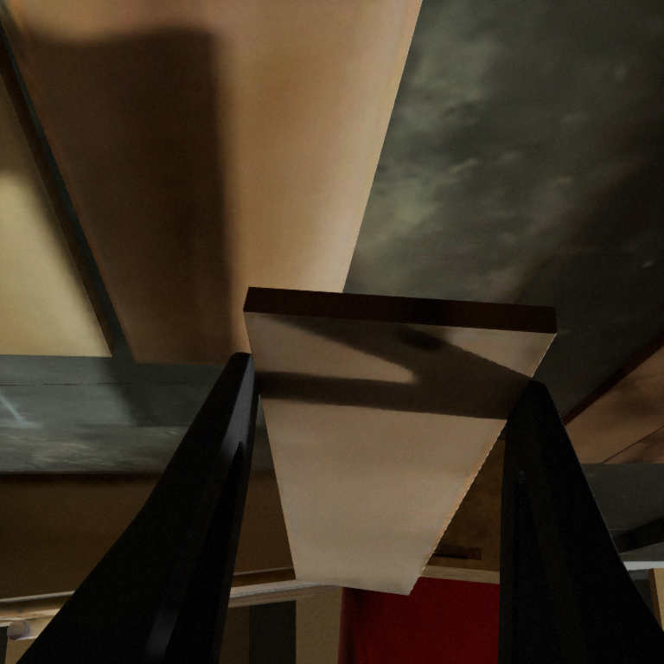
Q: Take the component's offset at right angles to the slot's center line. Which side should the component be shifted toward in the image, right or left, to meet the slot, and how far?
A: Right, 35.3 mm
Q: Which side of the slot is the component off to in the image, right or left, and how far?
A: Left, 35.3 mm
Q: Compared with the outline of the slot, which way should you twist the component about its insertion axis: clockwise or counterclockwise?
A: Twist it counterclockwise.
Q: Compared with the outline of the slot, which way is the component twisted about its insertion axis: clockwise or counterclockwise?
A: It's twisted clockwise.
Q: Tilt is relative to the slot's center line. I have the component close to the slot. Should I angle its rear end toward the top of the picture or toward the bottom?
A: Bottom
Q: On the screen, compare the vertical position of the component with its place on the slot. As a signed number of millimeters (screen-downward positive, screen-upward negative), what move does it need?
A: -15.0 mm
